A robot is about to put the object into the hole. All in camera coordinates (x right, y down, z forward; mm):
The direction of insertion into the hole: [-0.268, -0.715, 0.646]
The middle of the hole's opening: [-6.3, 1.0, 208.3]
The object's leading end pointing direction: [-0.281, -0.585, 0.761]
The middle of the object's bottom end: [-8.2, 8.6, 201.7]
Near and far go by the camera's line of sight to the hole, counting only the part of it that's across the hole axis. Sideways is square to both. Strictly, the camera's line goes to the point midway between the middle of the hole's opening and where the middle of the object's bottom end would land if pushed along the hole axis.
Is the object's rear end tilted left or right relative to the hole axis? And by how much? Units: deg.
3° right
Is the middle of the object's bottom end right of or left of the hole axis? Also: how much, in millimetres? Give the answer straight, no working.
4 mm left
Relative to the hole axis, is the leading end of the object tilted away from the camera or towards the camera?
Away
